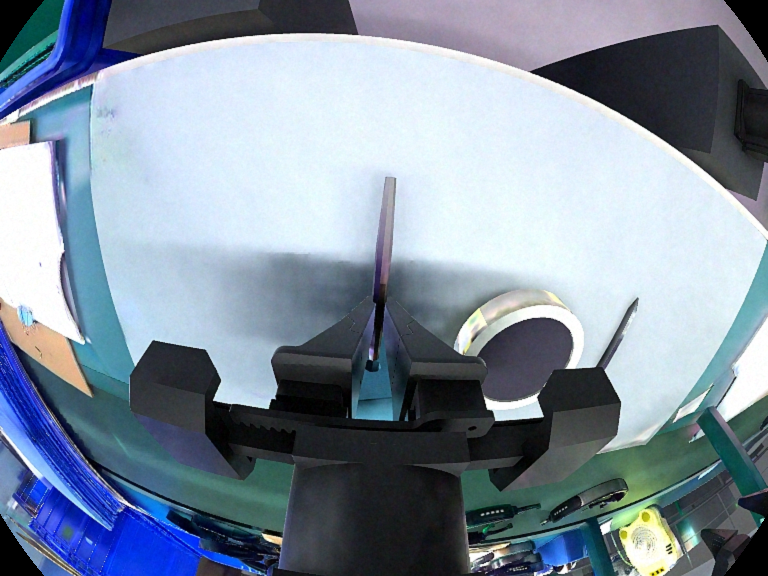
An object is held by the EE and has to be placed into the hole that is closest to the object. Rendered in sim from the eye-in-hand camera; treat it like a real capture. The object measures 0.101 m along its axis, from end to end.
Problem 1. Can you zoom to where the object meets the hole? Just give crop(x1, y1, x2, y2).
crop(320, 300, 420, 400)
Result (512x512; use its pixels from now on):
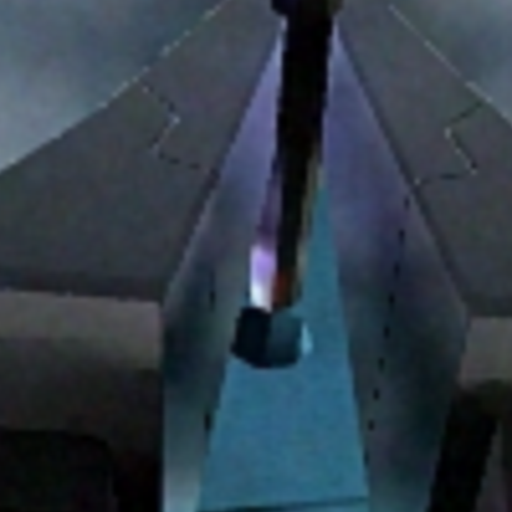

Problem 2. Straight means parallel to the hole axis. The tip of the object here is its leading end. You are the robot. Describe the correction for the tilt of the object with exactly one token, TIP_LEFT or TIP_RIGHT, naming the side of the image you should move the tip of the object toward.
TIP_LEFT

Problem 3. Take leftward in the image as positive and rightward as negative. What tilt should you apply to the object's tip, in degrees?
3.5°
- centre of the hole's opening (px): [265, 336]
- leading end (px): [275, 295]
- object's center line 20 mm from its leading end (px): [288, 152]
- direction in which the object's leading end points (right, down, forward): [-0.09, 0.89, 0.44]
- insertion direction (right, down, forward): [-0.15, 0.87, 0.46]
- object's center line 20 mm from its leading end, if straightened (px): [299, 156]
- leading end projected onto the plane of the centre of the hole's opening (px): [267, 338]
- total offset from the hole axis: 0.3 mm
